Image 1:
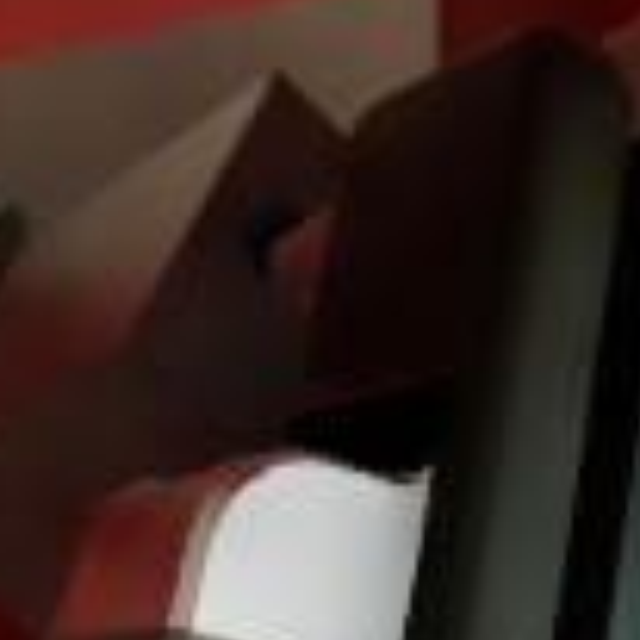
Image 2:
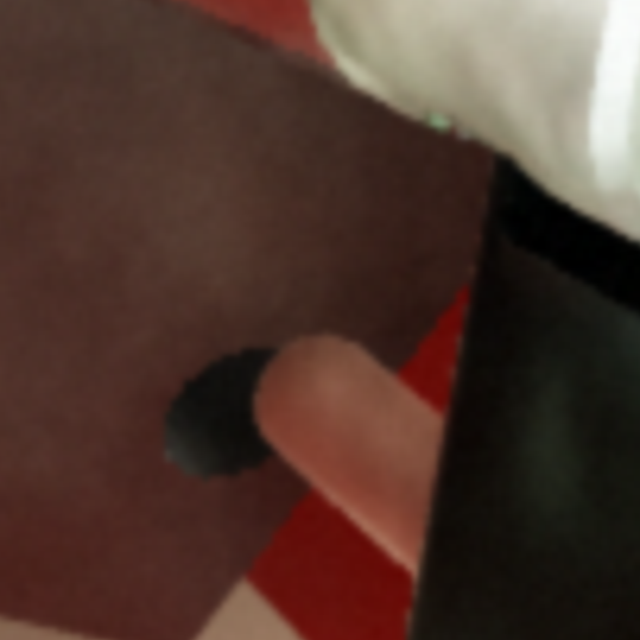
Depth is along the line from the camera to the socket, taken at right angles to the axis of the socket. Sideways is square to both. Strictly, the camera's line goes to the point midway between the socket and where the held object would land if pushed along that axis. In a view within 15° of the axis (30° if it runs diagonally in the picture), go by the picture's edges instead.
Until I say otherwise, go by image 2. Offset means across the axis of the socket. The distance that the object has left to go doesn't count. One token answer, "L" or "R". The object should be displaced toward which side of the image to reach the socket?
L

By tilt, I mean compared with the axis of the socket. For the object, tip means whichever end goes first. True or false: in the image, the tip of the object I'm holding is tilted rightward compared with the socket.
False

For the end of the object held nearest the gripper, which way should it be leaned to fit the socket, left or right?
left

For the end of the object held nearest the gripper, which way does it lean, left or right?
right

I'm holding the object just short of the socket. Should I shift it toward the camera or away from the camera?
I should shift it away from the camera.

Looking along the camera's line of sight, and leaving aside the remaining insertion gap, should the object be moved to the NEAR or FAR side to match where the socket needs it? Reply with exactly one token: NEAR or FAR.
FAR
